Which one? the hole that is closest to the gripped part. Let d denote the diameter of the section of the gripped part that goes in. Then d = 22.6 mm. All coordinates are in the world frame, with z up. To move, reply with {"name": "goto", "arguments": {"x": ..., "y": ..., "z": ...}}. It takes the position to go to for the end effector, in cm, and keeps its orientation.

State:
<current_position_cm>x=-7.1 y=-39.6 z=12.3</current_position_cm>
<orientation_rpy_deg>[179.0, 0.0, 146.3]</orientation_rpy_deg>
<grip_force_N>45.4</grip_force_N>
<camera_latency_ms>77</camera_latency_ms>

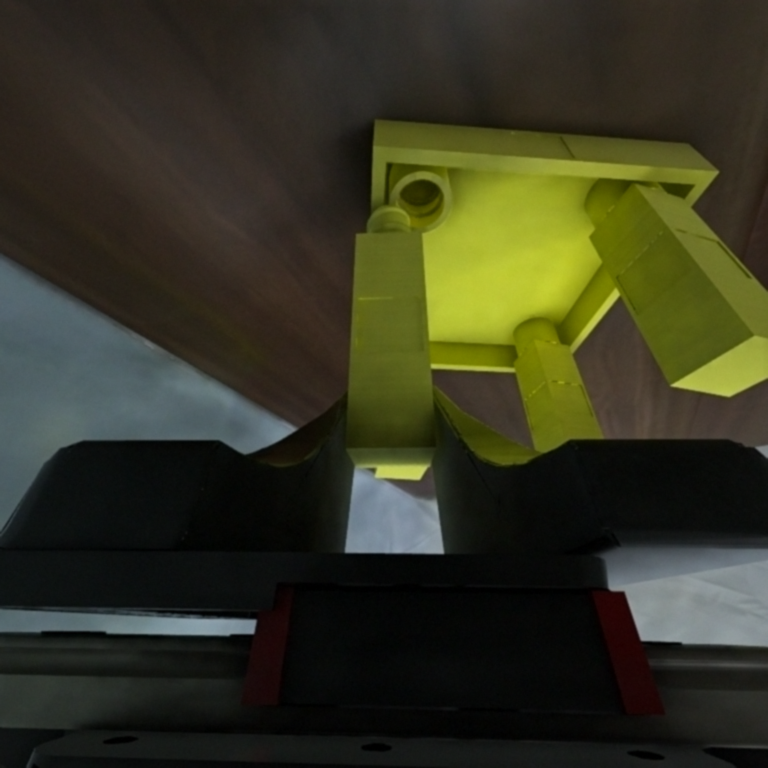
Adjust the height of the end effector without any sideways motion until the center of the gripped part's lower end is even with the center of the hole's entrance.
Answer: {"name": "goto", "arguments": {"x": -7.1, "y": -39.6, "z": 11.9}}
